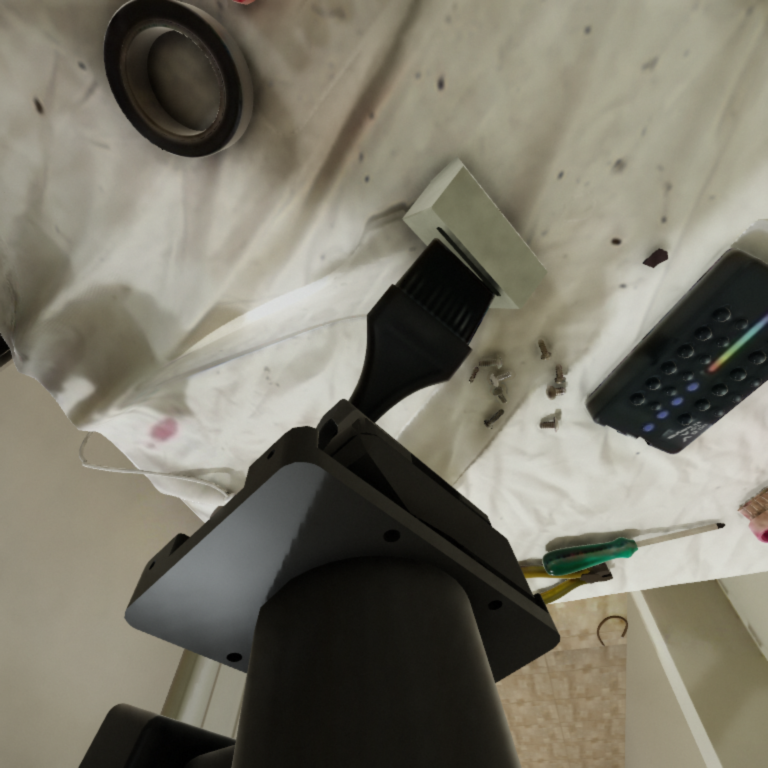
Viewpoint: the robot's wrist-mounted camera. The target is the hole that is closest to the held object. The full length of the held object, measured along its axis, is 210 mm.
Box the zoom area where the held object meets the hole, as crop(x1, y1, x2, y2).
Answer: crop(310, 190, 580, 460)
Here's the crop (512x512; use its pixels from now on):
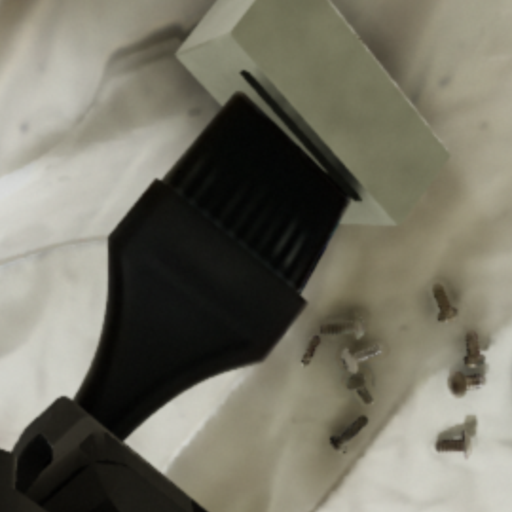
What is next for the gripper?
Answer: Swing the held object's back end 6.2° to the near side, pivoting on its leading end. Then slide it straight in.
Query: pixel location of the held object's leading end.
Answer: (298,146)
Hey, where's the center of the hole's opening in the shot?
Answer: (303,139)
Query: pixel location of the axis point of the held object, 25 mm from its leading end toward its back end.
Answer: (237,229)
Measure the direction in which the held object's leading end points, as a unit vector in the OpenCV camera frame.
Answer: [0.59, -0.81, 0.00]
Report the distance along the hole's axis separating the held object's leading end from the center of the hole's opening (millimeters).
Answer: 2.0
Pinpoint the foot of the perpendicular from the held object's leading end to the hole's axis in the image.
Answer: (298,145)
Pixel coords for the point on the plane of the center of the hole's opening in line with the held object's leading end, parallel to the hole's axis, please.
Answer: (303,139)
